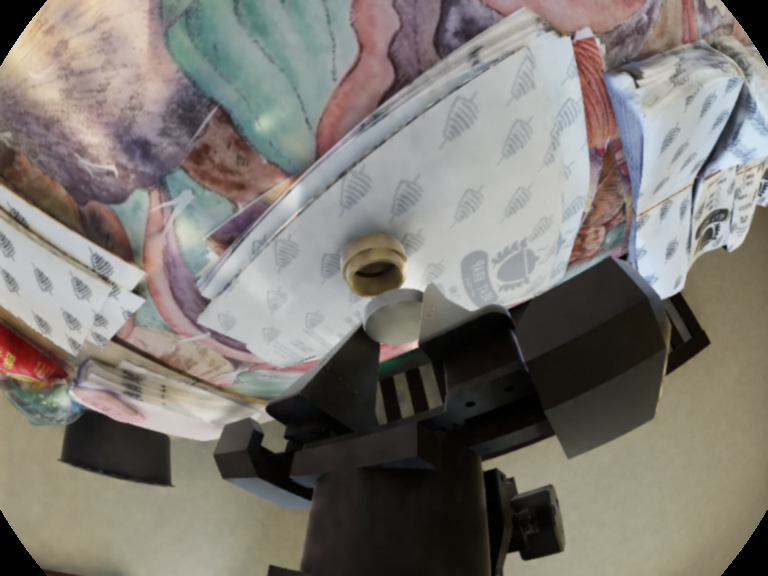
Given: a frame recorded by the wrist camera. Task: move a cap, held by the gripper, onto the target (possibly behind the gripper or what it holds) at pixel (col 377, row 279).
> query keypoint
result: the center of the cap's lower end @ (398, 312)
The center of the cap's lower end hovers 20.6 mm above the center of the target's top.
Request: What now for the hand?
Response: Swing the cap's tail end 2.4° right and 5.7° farther from the camera, pivoting on its leading end. Shift the cap 0.75 cm left and 0.62 cm closer to the camera. Then push it straight on.
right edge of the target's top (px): (406, 273)
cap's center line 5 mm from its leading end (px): (400, 320)
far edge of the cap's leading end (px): (402, 332)
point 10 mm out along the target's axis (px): (380, 293)
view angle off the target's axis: 51.0°
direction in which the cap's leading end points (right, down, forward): [-0.12, -0.72, 0.68]
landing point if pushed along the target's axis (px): (391, 283)
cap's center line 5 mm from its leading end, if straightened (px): (400, 320)
